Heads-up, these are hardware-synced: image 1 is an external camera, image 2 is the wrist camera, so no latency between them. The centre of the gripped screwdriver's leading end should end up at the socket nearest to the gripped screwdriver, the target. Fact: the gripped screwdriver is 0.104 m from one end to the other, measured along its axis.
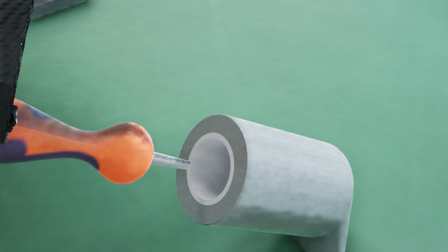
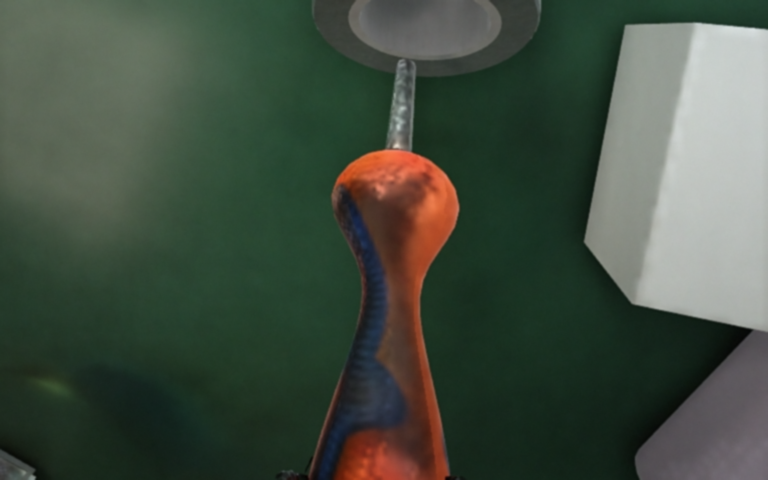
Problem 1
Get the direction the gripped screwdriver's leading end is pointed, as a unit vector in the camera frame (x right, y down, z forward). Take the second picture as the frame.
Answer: [0.07, -0.98, 0.21]

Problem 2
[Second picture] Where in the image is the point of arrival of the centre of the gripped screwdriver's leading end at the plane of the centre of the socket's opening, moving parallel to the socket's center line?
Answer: (408, 29)

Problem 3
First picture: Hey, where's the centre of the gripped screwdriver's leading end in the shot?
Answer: (189, 165)

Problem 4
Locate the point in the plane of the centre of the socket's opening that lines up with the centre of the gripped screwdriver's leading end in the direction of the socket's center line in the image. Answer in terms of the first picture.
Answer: (203, 168)

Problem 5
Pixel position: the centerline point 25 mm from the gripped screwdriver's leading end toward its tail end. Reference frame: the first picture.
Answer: (124, 153)

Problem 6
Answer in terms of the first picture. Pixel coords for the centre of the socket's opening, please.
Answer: (209, 168)

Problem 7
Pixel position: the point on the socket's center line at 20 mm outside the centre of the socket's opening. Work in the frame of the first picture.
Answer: (160, 158)

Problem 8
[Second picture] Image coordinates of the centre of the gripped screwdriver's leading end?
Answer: (406, 62)

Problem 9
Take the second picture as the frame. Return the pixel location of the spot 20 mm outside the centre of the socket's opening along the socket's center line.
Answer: (418, 137)

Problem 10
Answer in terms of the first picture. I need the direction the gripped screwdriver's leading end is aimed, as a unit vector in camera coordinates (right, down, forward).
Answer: [0.76, 0.19, 0.63]

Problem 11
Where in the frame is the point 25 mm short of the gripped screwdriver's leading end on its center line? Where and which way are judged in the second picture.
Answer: (396, 206)

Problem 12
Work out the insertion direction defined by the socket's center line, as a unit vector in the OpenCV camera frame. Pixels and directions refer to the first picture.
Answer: [0.75, 0.19, 0.64]

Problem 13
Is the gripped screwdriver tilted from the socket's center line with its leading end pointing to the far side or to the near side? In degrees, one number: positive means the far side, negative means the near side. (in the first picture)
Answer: -1

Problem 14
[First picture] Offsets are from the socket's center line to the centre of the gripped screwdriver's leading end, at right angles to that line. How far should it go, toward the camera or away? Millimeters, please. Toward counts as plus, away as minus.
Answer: +3.1 mm

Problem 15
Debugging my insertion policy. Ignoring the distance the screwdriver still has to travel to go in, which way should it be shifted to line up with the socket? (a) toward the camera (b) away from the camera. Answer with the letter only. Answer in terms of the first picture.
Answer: a

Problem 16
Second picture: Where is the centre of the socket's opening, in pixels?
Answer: (424, 24)
